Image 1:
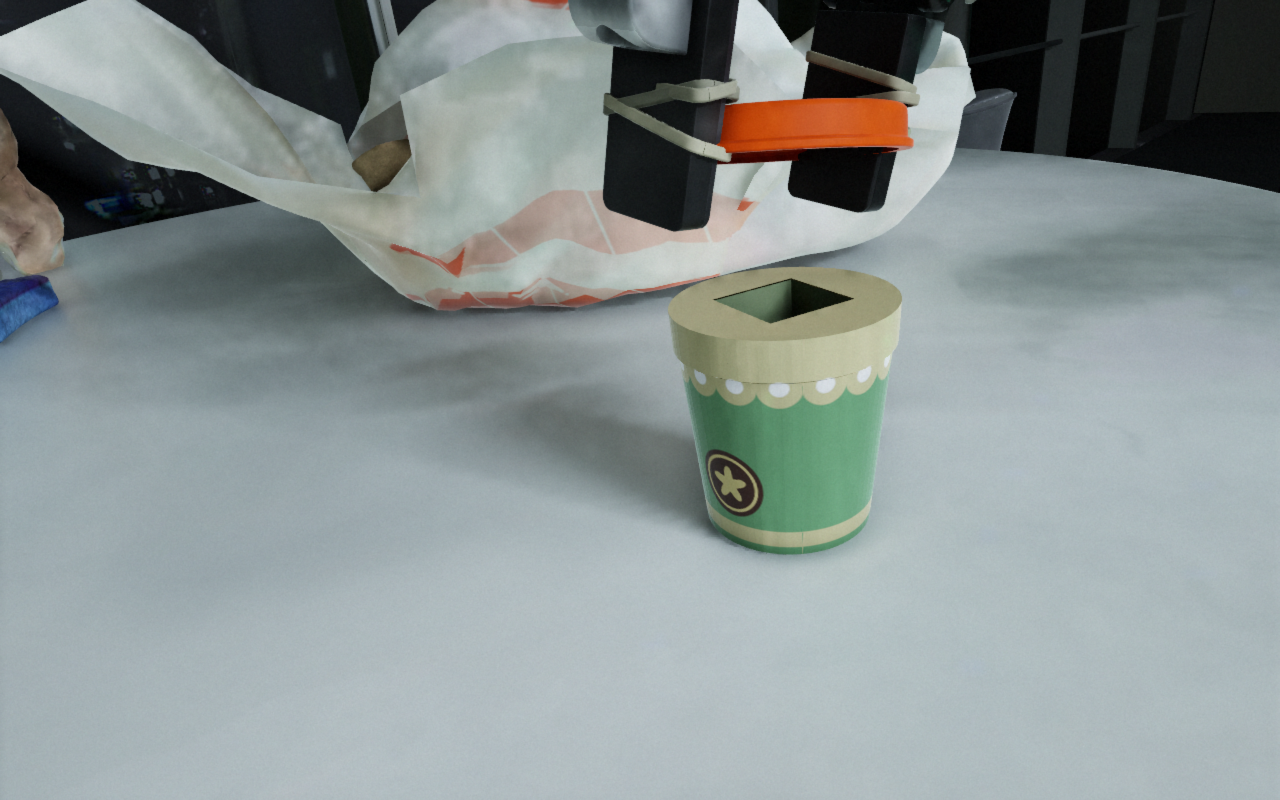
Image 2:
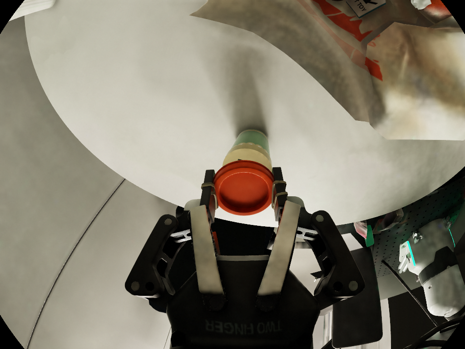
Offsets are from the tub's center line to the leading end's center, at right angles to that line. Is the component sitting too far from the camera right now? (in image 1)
Yes

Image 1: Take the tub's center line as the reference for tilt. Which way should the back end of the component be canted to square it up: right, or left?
It should be canted left.

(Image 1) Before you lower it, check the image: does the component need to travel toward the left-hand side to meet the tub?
No

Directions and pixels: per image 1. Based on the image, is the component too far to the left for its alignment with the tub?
Yes

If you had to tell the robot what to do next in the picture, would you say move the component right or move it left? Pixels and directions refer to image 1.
I'd say move it right.

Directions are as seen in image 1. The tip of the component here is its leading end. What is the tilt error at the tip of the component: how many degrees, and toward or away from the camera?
11° toward the camera
